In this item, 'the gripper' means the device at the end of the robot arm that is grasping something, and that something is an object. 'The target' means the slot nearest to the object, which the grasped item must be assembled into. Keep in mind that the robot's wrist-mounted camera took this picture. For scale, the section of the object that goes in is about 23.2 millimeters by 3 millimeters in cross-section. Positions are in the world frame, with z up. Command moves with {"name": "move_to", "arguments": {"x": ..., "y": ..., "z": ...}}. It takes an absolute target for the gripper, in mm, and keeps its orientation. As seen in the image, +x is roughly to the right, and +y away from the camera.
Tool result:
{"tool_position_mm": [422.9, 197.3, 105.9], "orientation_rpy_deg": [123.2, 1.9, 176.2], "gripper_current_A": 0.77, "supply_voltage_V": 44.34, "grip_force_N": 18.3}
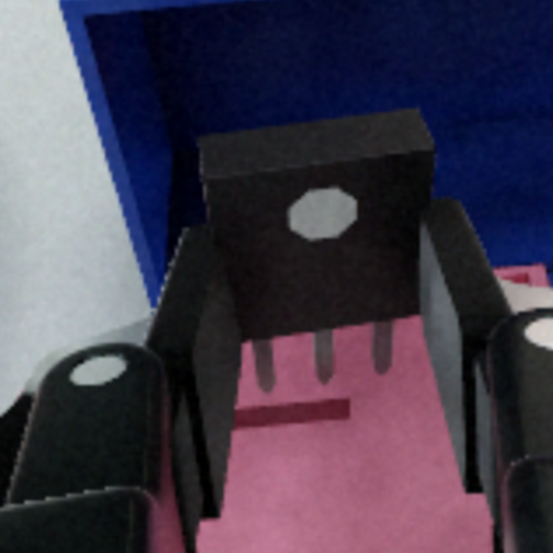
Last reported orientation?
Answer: [123.2, 1.9, 176.2]
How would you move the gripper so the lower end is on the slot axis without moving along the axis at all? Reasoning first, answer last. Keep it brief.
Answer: Now at [422.9, 197.3, 105.9]
Move by [-7.7, 0.3, 0.0]
x: 422.9 - 7.7 = 415.2
y: 197.3 + 0.3 = 197.6
z: 105.9 + 0.0 = 105.9
Answer: {"name": "move_to", "arguments": {"x": 415.2, "y": 197.6, "z": 105.9}}
